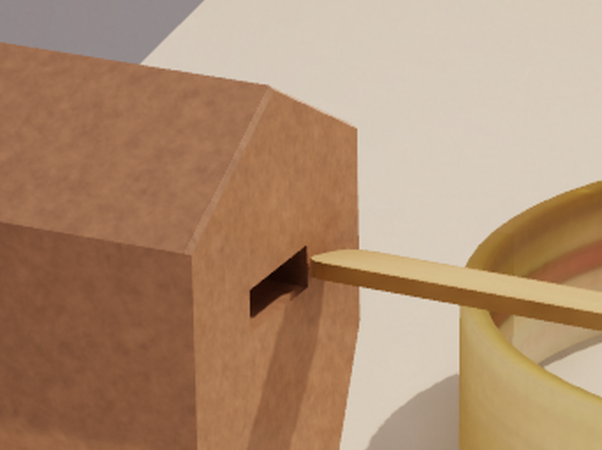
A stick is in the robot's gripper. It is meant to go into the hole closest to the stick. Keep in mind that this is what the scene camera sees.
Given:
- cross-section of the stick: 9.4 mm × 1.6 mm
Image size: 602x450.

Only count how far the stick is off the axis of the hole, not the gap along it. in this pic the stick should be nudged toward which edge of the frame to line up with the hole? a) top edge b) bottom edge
b
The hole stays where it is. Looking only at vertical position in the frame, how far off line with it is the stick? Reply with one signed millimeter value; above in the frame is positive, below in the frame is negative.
+3.3 mm
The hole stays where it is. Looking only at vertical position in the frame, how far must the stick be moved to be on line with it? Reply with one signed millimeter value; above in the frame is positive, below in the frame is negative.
-3.3 mm
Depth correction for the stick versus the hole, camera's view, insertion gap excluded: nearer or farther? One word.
nearer
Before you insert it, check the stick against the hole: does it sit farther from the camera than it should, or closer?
Farther
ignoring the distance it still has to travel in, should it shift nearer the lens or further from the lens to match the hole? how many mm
nearer the lens, 7.6 mm
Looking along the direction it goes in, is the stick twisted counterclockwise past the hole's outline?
No.
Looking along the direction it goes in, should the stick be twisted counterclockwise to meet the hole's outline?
Yes.
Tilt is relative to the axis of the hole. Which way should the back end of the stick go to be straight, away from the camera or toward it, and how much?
Away from the camera, 6 degrees.
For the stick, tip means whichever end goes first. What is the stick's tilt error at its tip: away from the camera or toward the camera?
The tip is off by 6° away from the camera.
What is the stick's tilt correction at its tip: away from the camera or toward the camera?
The tip needs 6° toward the camera.
